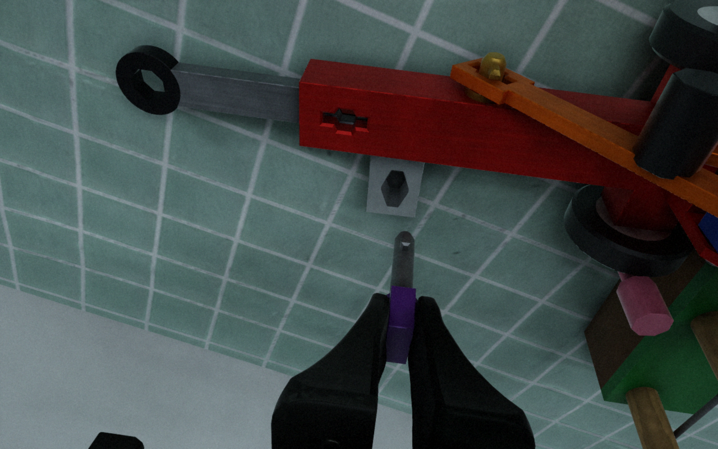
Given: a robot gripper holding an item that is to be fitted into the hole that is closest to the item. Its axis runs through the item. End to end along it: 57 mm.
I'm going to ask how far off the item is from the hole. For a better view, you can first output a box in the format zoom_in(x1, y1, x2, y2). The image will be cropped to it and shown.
zoom_in(220, 100, 510, 390)
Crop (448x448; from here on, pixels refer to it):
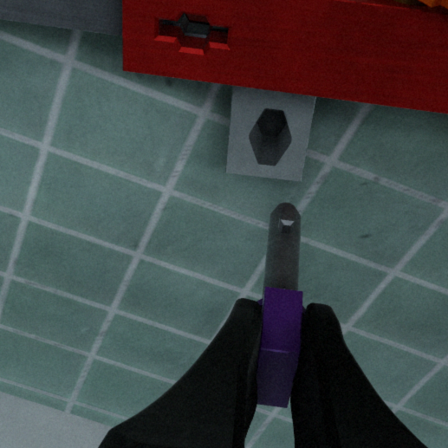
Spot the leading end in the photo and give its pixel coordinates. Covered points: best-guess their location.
(286, 206)
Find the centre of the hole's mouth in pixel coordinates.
(270, 138)
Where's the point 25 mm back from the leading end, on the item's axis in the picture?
(281, 274)
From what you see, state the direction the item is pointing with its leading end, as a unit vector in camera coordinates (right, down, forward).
[0.12, -0.70, 0.71]
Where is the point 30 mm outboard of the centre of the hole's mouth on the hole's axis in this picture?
(263, 206)
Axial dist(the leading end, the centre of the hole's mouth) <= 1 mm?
no
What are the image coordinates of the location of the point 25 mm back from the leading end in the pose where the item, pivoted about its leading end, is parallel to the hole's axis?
(282, 270)
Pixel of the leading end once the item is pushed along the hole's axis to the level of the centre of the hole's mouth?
(288, 168)
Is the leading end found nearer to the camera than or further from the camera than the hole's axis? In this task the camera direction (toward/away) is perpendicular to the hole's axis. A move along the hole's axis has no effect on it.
further
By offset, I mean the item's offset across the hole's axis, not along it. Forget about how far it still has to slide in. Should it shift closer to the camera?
Yes
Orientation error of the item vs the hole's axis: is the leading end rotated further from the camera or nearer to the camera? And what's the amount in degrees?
3.2° nearer
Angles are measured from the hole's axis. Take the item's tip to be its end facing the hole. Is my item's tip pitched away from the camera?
No.
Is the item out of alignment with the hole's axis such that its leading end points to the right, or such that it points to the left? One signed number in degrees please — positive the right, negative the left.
0.1
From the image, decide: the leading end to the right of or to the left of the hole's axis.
right
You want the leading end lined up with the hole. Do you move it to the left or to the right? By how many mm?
6.2 mm left
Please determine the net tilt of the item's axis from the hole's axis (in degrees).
3.2
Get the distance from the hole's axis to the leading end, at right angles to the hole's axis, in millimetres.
12.6
